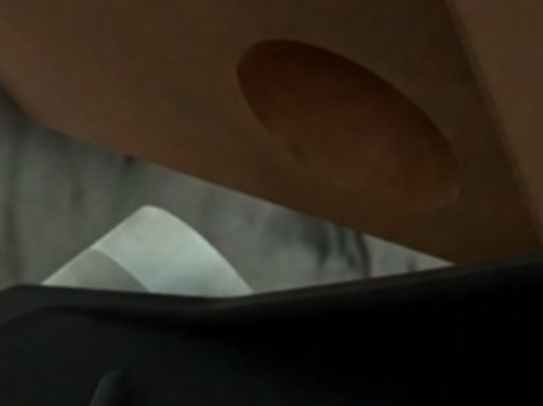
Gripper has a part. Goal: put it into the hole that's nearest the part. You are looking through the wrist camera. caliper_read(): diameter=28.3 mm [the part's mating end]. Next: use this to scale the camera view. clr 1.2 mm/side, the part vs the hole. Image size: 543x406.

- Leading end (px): (210, 296)
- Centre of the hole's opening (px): (342, 128)
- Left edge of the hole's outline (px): (239, 58)
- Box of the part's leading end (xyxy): [137, 205, 292, 386]
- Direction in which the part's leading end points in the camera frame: [0.79, -0.59, 0.20]
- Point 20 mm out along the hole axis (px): (248, 252)
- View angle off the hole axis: 64°
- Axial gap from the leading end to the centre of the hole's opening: 25.2 mm
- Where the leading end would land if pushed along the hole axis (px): (324, 146)
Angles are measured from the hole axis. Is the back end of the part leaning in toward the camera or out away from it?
toward
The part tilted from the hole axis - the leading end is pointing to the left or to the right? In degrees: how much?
Right, 13°
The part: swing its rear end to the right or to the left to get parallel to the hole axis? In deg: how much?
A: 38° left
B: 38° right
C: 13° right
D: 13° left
C
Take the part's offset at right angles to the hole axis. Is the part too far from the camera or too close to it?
Too far from the camera, by 7.1 mm.
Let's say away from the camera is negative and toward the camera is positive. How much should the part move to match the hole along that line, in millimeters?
+7.1 mm
